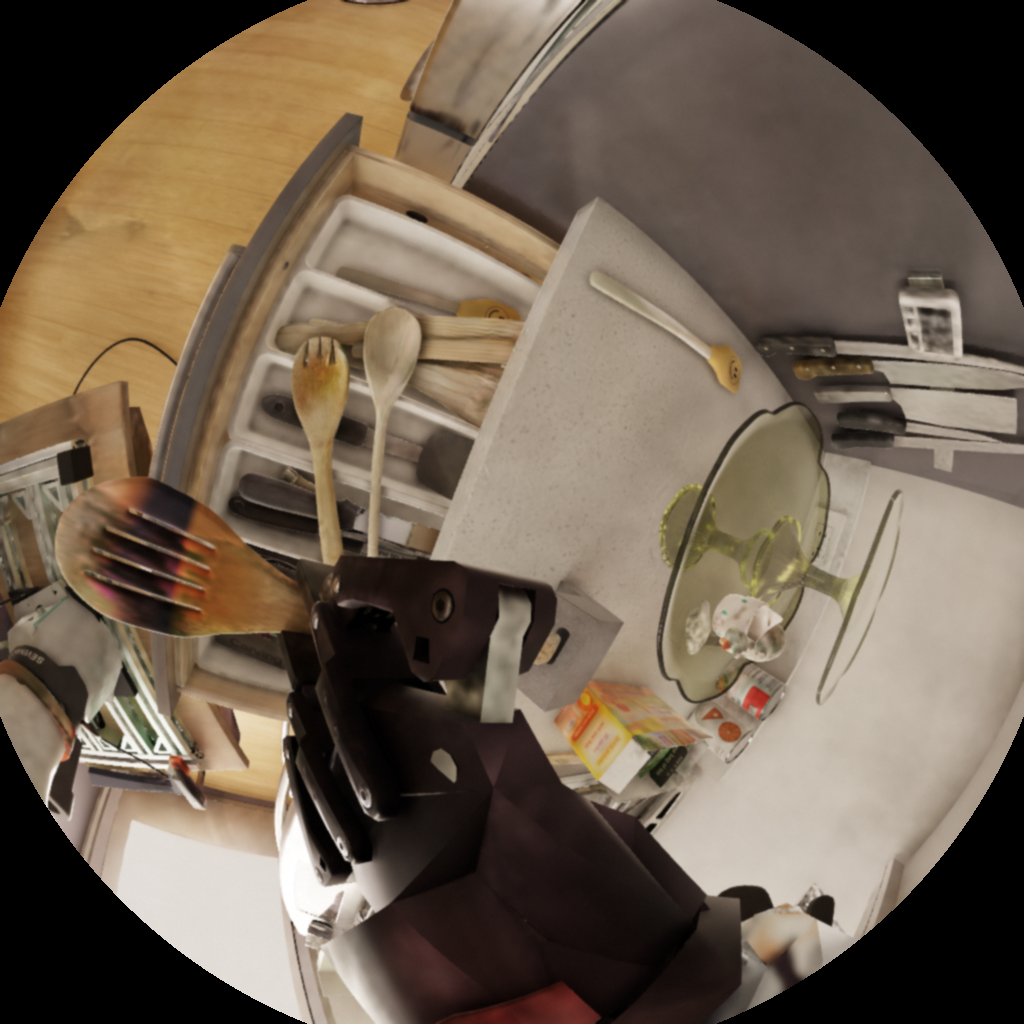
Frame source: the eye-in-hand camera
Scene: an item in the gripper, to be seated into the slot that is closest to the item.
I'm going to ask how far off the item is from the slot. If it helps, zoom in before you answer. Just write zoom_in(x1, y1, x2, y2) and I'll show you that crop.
zoom_in(500, 610, 600, 710)
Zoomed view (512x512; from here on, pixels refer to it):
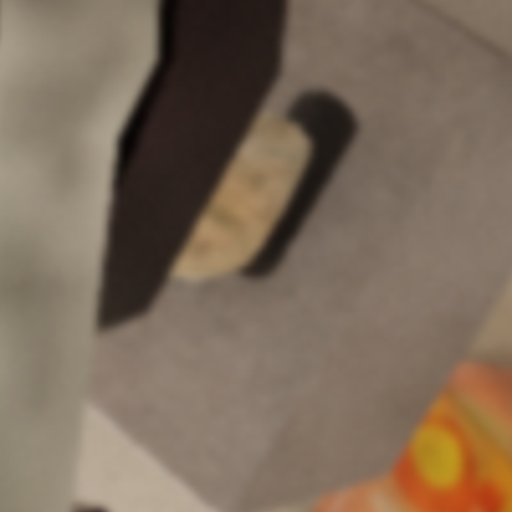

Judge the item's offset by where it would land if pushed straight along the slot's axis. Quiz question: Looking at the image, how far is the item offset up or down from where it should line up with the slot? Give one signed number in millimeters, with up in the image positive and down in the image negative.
-2.2 mm

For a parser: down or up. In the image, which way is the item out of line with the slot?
down

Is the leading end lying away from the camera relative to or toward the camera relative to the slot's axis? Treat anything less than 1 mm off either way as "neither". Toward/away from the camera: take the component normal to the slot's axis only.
toward

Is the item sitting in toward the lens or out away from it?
in

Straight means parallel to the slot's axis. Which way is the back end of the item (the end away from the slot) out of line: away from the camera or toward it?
Away from the camera

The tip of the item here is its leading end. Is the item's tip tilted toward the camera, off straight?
Yes.

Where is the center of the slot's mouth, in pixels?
(285, 185)

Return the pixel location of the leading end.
(278, 200)

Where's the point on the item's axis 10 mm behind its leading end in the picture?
(233, 197)

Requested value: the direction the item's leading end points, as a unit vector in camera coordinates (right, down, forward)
[0.68, 0.32, 0.66]

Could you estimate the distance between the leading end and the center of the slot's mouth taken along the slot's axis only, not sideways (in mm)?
14.7 mm

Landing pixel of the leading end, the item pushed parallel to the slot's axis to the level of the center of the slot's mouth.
(330, 198)
